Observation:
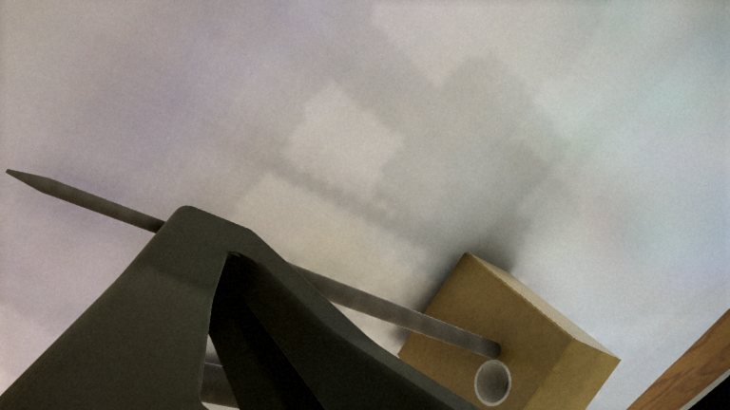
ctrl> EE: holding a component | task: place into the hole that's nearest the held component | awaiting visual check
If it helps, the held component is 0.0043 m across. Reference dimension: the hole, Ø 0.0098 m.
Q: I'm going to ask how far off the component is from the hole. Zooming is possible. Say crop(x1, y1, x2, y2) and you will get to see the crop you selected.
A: crop(380, 240, 550, 410)
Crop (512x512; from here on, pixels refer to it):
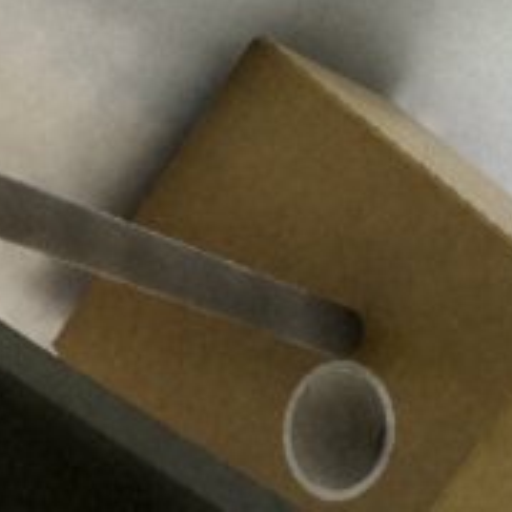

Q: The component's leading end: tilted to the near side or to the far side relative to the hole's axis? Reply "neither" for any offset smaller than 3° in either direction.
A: neither

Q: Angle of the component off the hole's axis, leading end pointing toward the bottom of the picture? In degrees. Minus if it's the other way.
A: 0

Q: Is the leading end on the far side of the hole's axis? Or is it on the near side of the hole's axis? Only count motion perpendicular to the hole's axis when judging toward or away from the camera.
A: Far side

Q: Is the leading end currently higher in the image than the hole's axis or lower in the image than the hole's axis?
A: Higher

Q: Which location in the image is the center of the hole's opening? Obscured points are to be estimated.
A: [337, 429]

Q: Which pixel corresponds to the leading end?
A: [342, 332]

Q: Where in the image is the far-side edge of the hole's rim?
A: [292, 412]

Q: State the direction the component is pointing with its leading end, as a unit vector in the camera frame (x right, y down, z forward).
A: [0.74, 0.38, 0.55]

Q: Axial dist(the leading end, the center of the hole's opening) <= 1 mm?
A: Yes

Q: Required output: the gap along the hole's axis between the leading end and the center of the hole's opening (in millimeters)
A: 0 mm

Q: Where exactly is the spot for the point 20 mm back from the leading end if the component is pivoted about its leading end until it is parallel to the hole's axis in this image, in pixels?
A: [184, 273]

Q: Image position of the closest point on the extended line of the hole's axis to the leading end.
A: [333, 428]

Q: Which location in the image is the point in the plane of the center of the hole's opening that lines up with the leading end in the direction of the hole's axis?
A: [345, 333]
